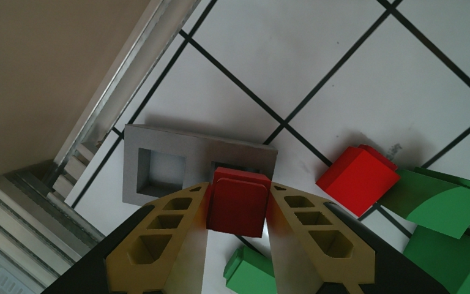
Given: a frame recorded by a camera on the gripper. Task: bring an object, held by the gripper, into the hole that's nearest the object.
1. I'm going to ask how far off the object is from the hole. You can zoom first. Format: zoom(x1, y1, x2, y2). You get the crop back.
zoom(180, 120, 300, 240)
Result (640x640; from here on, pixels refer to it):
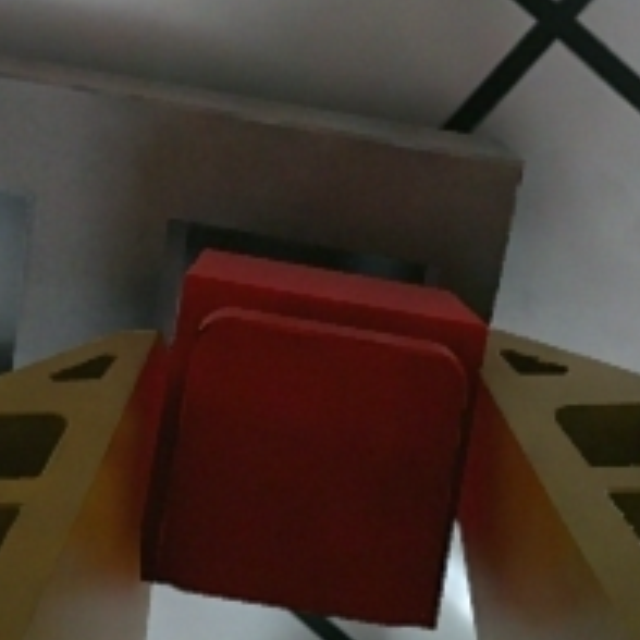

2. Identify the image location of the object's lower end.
x=306, y=393

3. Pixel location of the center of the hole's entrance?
x=281, y=370

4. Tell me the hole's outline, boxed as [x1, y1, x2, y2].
[134, 217, 440, 518]

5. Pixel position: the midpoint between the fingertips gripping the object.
x=304, y=360

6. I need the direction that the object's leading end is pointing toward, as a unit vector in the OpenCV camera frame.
[-0.01, 0.00, 1.00]

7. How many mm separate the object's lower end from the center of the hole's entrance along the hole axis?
7.9 mm

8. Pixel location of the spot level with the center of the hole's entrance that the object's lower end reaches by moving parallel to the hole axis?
x=311, y=366

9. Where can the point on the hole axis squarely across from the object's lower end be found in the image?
x=274, y=397

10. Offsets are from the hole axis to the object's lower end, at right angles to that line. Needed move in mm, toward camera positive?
-1.6 mm

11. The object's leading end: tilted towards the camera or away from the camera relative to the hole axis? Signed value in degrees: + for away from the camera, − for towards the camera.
9.6

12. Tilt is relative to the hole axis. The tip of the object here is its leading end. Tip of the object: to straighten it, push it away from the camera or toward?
Toward

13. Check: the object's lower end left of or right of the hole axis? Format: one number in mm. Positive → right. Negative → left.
3.8

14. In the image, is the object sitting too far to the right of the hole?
Yes

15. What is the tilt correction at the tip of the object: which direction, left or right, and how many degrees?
Right, 4.4°

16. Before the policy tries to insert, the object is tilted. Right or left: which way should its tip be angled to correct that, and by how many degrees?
Right, 4.4 degrees

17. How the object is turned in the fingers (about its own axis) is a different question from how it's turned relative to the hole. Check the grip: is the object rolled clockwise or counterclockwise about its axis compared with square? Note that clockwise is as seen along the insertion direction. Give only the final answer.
clockwise
